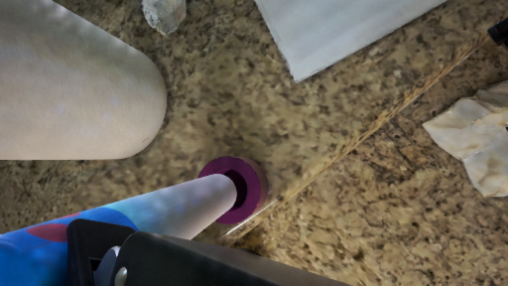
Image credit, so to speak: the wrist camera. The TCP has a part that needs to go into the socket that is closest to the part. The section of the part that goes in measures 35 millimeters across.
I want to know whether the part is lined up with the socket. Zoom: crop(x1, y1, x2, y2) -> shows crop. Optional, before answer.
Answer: crop(140, 110, 270, 240)
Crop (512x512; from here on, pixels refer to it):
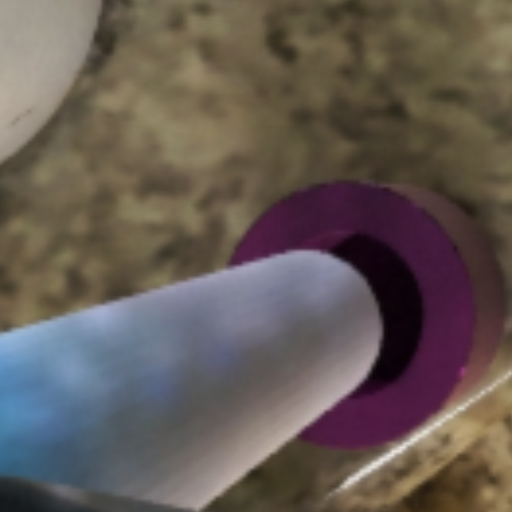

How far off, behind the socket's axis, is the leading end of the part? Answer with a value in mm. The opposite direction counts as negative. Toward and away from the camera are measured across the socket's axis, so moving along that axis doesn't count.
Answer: 0

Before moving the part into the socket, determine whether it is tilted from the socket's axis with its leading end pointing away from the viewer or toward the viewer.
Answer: away

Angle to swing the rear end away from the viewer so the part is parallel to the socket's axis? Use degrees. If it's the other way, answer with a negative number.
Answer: 2

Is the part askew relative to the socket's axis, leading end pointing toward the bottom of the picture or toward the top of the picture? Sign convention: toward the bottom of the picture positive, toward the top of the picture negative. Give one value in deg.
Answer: -4

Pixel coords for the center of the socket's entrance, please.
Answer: (343, 314)

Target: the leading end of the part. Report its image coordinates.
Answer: (308, 326)

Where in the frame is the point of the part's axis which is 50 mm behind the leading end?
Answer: (238, 365)

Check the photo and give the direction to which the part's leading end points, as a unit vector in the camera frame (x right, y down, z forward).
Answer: [0.16, 0.00, 0.99]

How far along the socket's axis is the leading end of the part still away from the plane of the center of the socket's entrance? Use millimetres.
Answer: Can't tell exactly at this size: roughly 0 to 32 mm. A closer look would help.

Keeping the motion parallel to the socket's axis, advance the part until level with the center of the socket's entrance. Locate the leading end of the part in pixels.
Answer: (342, 316)

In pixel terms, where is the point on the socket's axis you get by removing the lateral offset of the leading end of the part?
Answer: (309, 324)
